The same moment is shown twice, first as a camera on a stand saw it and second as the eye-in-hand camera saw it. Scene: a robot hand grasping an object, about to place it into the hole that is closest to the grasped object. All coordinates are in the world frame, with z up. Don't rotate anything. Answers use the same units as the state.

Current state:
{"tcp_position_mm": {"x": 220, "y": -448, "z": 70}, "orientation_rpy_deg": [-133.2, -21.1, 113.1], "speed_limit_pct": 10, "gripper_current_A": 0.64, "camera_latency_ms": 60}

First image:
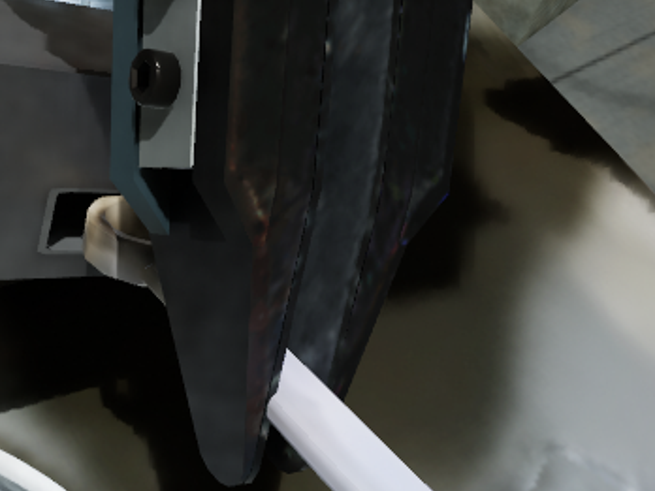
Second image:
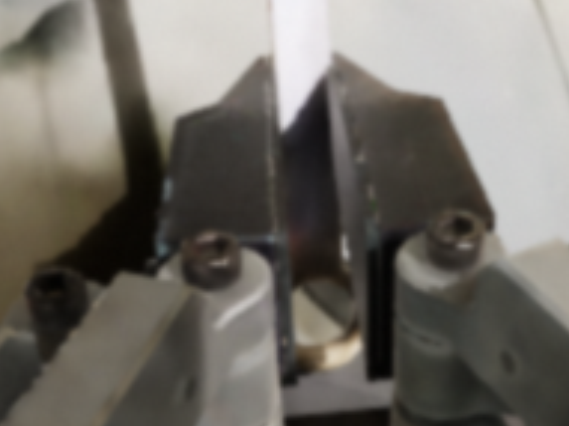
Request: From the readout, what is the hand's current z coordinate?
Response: 70
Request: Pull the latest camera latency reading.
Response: 60 ms
